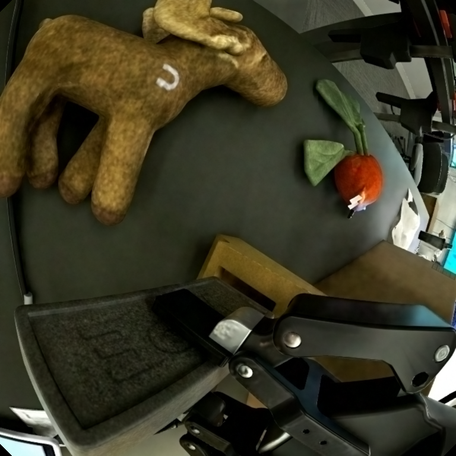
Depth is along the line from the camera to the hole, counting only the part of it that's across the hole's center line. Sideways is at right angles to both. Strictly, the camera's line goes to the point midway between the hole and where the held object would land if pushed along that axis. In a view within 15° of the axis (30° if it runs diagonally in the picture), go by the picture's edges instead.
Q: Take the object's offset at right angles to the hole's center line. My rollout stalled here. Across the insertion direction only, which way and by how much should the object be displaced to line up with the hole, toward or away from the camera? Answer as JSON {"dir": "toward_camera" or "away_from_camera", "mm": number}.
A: {"dir": "away_from_camera", "mm": 4.1}
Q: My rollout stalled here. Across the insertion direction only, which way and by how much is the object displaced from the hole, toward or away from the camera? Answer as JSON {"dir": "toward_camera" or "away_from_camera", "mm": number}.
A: {"dir": "toward_camera", "mm": 4.1}
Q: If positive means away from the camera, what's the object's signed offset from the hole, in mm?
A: -4.1 mm
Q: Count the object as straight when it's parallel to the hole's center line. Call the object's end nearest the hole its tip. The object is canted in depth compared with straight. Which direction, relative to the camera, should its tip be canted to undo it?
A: Toward the camera
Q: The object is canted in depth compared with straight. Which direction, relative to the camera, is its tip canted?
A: Away from the camera
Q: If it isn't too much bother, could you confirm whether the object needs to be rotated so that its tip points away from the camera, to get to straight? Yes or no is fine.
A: No
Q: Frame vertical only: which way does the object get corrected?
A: Toward the top
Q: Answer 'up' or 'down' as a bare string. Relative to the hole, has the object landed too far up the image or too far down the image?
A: down
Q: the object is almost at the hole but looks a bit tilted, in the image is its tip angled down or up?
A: its tip is angled up.
